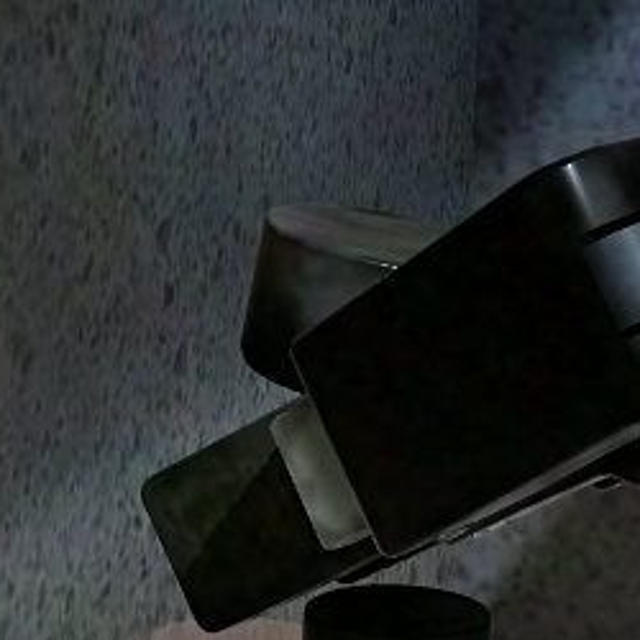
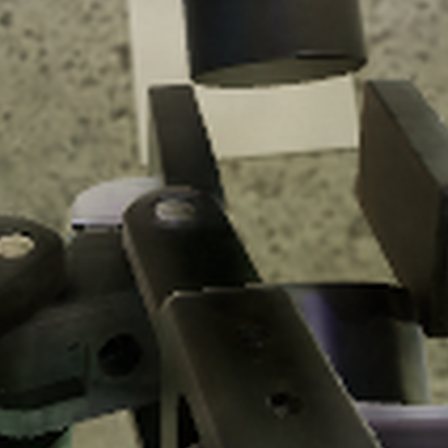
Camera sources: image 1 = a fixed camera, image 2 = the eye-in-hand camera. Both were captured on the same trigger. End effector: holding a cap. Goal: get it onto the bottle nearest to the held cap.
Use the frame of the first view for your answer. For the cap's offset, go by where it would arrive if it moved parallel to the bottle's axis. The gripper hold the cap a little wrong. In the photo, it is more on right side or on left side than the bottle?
Left side
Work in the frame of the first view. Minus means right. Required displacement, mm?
-7 mm
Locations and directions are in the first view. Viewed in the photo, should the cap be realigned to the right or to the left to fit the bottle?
Right
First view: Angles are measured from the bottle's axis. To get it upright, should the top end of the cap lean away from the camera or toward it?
away
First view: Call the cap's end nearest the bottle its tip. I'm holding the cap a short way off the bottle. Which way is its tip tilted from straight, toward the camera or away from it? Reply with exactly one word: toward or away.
away
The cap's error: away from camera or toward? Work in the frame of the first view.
Away from the camera.
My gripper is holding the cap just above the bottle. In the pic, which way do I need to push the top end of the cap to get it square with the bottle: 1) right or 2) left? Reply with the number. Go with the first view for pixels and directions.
2
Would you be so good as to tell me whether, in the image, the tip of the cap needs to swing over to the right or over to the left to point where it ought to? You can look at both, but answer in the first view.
It needs to swing 9° over to the right.
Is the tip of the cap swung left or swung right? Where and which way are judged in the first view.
It's swung left.
